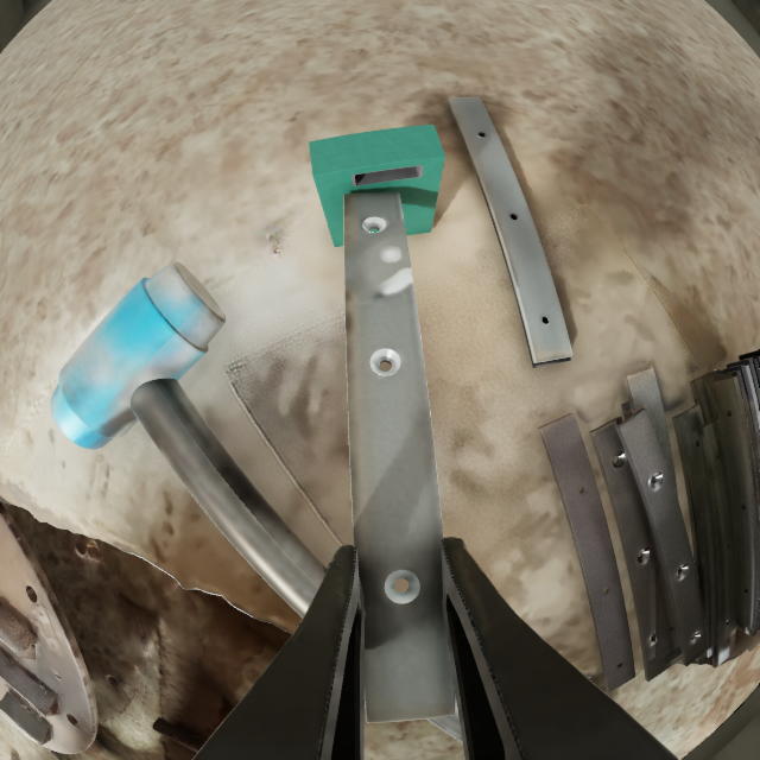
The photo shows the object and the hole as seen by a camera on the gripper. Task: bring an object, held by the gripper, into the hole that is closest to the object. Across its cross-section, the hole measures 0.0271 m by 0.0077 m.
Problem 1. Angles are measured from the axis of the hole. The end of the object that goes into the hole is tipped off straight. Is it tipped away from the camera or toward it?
away
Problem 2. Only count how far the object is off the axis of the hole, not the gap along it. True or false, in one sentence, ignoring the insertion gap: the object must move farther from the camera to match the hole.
False, it must not move farther from the camera.
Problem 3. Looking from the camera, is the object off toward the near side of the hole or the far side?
Far side
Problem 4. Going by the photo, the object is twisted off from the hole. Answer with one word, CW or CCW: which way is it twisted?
CW
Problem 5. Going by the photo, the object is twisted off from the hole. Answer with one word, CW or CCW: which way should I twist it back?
CCW
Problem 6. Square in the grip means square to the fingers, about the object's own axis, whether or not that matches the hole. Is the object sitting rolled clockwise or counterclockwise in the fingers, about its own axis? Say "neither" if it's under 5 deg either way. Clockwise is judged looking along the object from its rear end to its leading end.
neither
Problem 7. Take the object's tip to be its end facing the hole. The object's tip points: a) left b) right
b
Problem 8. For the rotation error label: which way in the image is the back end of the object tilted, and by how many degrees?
Left, 3.6°
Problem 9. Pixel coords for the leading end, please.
(371, 196)
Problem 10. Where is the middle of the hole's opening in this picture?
(387, 175)
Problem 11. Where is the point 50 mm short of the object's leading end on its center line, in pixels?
(378, 285)
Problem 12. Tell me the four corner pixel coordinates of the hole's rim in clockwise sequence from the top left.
(354, 175), (420, 166), (419, 176), (356, 185)
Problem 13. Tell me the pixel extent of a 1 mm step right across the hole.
2.4
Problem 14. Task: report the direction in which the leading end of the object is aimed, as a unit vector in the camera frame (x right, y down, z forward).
[-0.06, -0.91, 0.41]
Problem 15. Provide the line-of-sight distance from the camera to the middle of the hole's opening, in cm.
16.8 cm
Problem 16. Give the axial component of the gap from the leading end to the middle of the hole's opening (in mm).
5 mm
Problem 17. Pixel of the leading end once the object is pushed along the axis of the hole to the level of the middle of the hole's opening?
(369, 187)
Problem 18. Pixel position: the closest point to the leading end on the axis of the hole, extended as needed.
(389, 183)
